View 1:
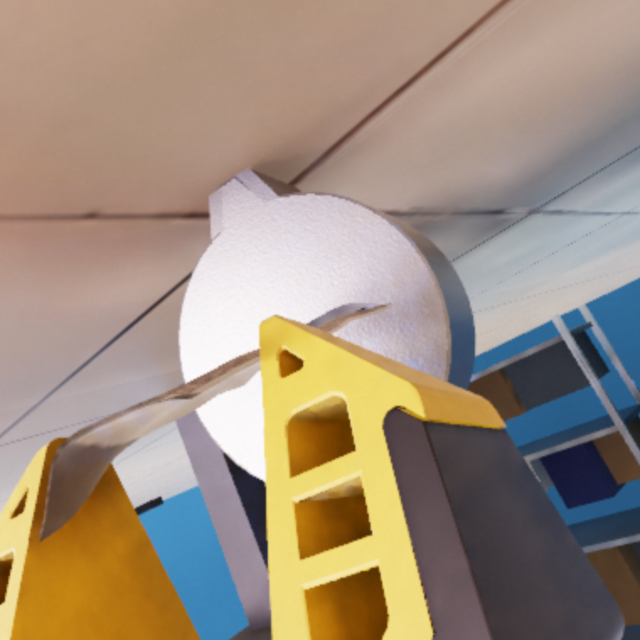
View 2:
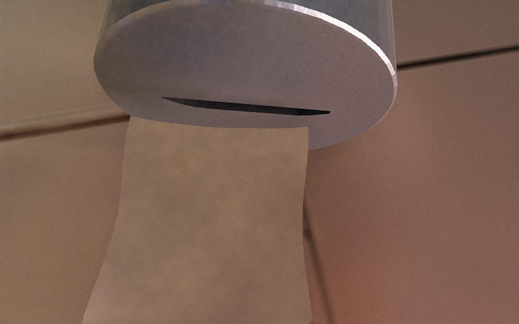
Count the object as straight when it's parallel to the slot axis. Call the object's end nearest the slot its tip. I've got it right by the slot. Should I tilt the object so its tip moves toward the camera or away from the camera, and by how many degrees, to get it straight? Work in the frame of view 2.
Tip toward the camera, 8°
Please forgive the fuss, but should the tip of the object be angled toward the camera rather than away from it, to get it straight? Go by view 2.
Yes
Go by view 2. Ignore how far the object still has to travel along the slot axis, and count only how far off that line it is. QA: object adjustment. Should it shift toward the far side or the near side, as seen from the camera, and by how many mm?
Far side, 3.7 mm
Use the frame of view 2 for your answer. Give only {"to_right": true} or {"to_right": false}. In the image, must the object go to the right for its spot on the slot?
{"to_right": true}
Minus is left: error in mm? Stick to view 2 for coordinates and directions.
-8.1 mm
